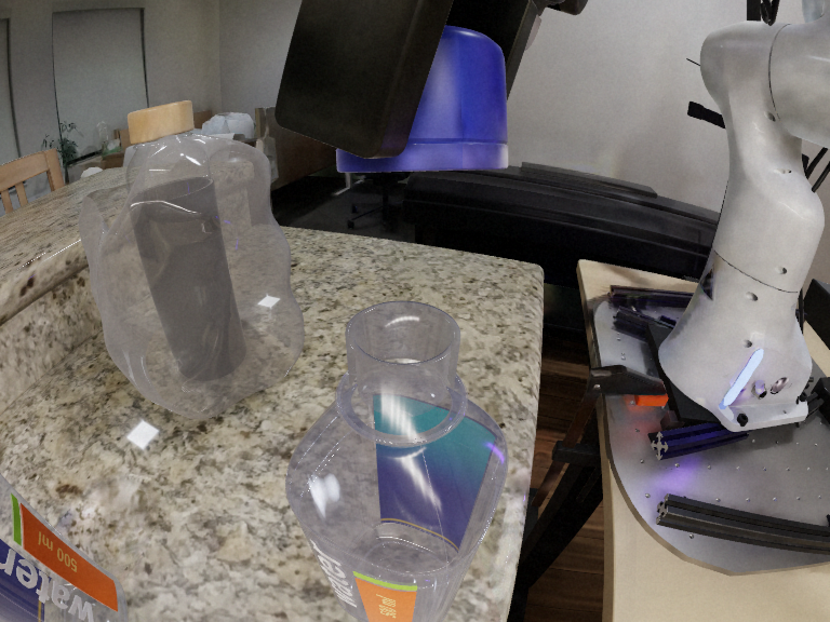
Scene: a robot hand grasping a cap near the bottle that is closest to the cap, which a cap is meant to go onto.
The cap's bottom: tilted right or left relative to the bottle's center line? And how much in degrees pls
Right, 3.7 degrees

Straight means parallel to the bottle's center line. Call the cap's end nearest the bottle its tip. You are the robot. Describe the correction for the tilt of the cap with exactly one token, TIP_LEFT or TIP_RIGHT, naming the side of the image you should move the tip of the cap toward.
TIP_LEFT
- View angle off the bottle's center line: 54.3 degrees
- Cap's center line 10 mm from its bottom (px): [421, 113]
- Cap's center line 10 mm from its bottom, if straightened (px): [424, 113]

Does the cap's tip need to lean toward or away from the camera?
It needs to lean away from the camera.

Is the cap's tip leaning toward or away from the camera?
It's leaning toward the camera.
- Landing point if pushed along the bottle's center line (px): [415, 326]
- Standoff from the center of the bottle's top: 35 mm
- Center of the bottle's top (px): [402, 330]

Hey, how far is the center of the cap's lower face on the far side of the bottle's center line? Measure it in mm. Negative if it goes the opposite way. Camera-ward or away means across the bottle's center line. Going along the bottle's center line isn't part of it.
2

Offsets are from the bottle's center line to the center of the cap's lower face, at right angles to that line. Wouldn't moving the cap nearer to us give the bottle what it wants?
Yes
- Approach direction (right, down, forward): [-0.04, 0.84, 0.54]
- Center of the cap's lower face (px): [422, 167]
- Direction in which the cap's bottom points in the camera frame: [0.03, 0.92, 0.39]
